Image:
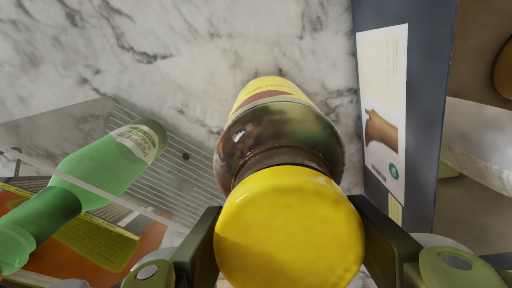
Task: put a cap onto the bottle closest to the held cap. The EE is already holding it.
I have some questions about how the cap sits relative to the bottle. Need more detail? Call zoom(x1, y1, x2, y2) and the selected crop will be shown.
zoom(190, 68, 410, 288)
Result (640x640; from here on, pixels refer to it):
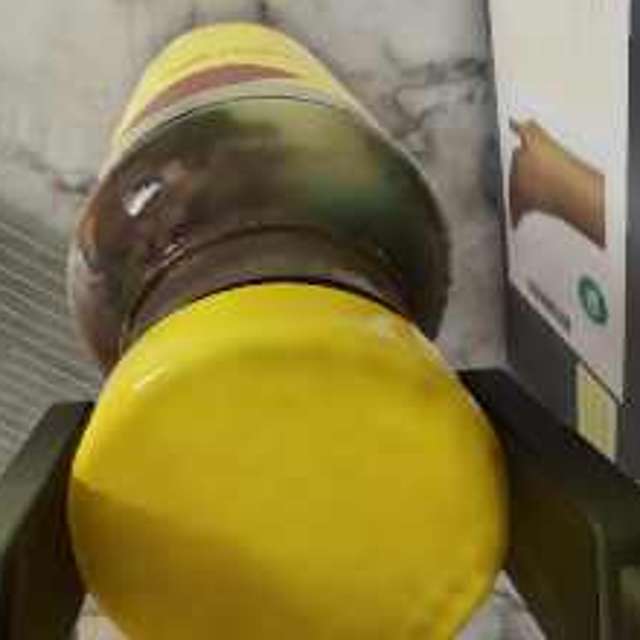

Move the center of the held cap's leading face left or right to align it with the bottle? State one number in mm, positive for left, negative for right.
-0.9

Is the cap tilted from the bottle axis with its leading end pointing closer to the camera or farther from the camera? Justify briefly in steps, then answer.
Leading end at (276, 459)
10 mm back along its center line: (283, 509)
If it were straight, that would be at (285, 519)
The difference has a component of 9.3 px closer to the camera
At about 5.15 px/mm, that's 9.3 / 5.15 = 1.8 mm
Its back end leans asin(1.8 / 10) = 10° that way, so its leading end points farther from the camera
=> Farther

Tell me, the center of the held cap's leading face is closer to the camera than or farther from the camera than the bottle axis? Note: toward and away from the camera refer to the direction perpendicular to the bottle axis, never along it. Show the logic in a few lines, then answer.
Leading end at (276, 459), bottle at (275, 411)
Gap along the axis ≈ 6.5 mm
Pushed straight on, it lands at (272, 426)
Its miss has a component of 15.0 px farther from the camera
Scale that way ≈ 4.77 px/mm
Offset = 15.0 / 4.77 = 3.1 mm
=> Farther
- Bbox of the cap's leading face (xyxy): [90, 283, 471, 608]
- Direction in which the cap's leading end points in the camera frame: [0.05, -0.26, 0.96]
